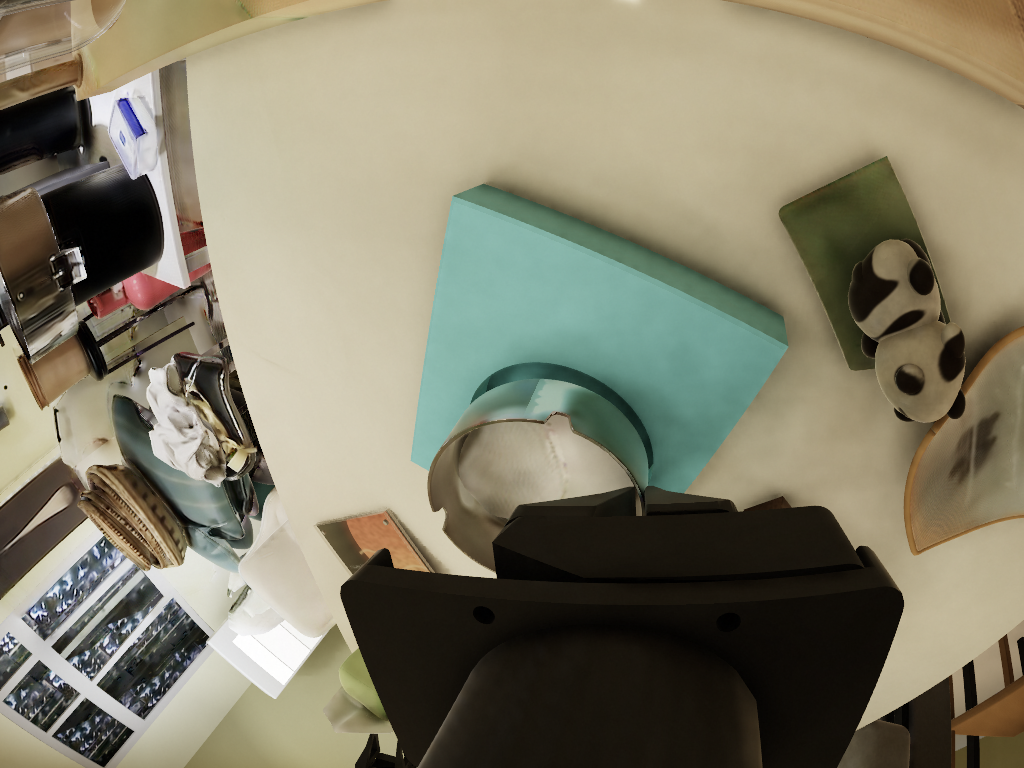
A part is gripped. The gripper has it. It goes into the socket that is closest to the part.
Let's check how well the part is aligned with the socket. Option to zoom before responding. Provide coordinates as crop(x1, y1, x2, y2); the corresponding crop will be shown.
crop(450, 280, 780, 610)
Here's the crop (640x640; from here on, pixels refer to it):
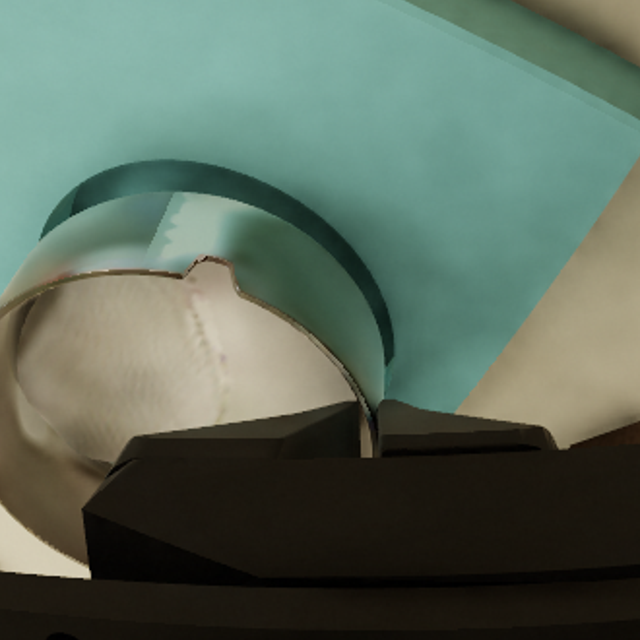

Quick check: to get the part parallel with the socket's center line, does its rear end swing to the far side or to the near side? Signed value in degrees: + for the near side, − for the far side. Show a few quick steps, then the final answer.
Leading end at (190, 360)
20 mm back along its center line: (171, 420)
If it were straight, that would be at (154, 425)
The difference has a component of 10.6 px to the near side
At about 3.17 px/mm, that's 10.6 / 3.17 = 3.3 mm
Its rear end leans asin(3.3 / 20) = 9° that way, so its leading end points to the far side
Answer: -9

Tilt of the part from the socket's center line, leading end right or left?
Left

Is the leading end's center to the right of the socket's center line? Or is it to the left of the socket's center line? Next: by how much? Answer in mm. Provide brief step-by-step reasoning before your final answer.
Leading end at (190, 360), socket at (205, 327)
Gap along the axis ≈ 10.2 mm
Pushed straight in, it lands at (207, 330)
Its miss has a component of 3.0 px right
Scale that way ≈ 4.55 px/mm
Offset = 3.0 / 4.55 = 0.7 mm
Answer: 0.7 mm right

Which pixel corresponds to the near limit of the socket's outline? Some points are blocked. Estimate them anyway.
(279, 189)

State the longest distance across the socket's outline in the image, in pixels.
381

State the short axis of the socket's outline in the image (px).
272

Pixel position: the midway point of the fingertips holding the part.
(371, 431)

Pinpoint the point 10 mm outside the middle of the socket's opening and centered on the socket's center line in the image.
(188, 356)

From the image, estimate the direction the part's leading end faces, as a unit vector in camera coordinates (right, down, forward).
[0.25, -0.45, 0.86]

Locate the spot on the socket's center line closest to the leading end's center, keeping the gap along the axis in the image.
(188, 357)

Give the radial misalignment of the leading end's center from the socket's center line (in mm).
0.8
